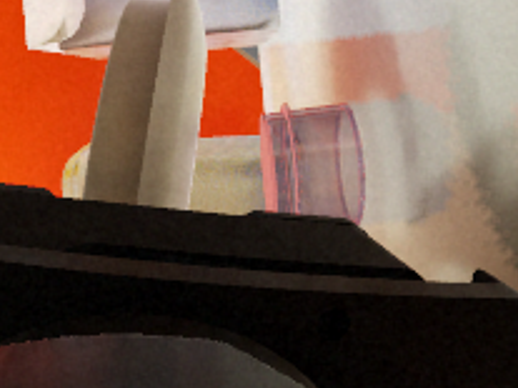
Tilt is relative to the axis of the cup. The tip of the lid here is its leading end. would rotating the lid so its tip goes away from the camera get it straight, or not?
no

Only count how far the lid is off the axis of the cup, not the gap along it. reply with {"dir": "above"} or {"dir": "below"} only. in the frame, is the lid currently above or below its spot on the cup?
{"dir": "below"}

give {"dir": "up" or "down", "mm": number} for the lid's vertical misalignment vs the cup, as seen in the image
{"dir": "down", "mm": 5}

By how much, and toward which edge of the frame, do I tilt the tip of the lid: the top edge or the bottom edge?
13° toward the top edge

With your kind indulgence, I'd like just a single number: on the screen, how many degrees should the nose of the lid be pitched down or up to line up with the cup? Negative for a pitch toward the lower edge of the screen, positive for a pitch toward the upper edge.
+13°

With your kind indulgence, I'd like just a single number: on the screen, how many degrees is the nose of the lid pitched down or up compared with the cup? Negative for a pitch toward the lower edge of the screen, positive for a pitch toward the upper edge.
-13°
